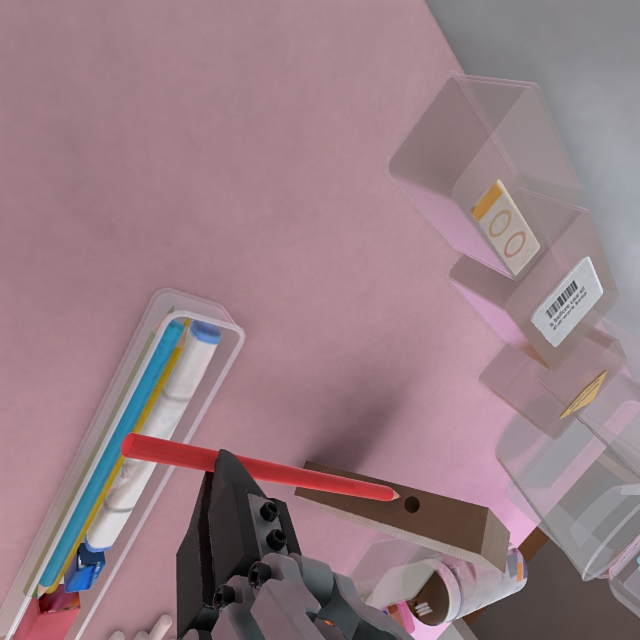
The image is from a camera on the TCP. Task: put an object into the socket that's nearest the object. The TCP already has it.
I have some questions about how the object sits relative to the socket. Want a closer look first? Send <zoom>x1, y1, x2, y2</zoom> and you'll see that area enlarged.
<zoom>350, 440, 450, 540</zoom>
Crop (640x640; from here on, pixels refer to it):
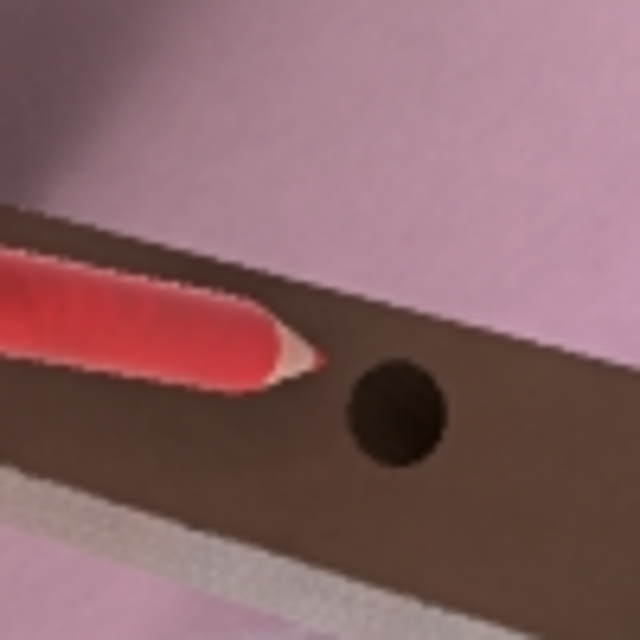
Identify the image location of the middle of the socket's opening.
(396,413)
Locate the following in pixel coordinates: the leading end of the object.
(321,361)
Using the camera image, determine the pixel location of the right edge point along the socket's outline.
(447,405)
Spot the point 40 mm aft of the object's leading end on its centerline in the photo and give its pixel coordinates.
(62,311)
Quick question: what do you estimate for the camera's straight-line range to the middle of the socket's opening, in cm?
28.1 cm
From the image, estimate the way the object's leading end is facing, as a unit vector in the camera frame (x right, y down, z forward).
[0.63, 0.36, 0.69]
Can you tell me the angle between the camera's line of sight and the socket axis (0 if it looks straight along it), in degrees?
23°
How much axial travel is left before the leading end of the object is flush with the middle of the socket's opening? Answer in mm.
6.6 mm
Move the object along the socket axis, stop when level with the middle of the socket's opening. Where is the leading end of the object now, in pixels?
(348,381)
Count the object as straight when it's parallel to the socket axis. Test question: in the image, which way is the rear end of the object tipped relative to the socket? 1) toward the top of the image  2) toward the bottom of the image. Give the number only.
2
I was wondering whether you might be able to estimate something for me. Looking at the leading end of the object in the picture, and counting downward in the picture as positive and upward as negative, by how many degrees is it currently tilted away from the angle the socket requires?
-8°
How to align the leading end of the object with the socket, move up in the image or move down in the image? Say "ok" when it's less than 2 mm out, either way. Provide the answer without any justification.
Down
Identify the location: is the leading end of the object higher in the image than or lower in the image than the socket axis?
Higher
